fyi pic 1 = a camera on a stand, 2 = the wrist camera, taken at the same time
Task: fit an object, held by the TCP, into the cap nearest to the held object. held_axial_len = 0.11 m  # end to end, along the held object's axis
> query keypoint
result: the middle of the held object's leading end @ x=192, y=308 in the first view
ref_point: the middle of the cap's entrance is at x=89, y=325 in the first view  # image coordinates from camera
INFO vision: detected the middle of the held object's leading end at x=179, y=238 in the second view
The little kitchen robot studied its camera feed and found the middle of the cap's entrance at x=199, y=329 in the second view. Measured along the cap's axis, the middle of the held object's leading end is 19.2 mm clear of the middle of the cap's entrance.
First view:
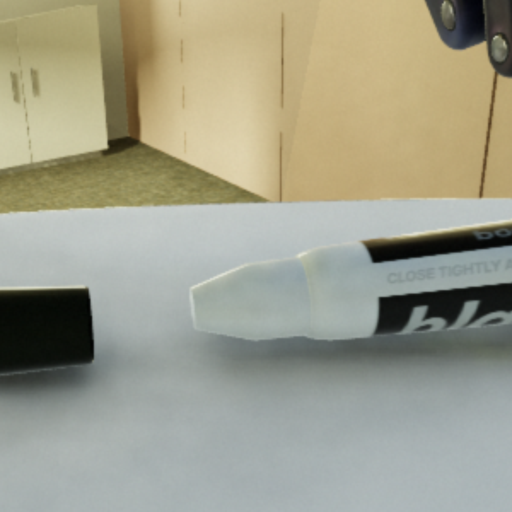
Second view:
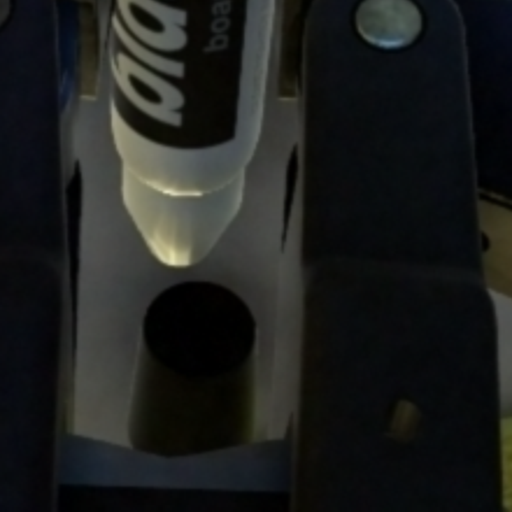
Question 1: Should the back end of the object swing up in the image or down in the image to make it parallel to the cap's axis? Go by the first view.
Down
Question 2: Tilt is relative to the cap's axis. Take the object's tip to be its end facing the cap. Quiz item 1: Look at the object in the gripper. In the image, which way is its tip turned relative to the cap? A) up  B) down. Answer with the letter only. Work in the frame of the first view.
B
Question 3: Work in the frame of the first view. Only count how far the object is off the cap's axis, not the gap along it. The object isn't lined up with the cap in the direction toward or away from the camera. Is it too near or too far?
Too far
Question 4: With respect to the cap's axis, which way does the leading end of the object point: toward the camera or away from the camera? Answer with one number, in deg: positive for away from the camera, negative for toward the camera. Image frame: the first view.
0
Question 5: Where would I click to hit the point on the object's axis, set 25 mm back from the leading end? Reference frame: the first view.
x=339, y=291
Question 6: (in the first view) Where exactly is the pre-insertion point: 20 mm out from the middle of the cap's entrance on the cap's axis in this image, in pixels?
x=199, y=317
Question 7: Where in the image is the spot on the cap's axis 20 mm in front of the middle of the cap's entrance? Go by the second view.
x=207, y=233
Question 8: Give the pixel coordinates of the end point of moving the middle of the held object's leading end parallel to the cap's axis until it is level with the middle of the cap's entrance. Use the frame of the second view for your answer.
x=173, y=330
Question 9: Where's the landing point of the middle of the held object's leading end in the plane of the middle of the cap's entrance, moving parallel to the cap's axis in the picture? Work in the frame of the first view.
x=89, y=316
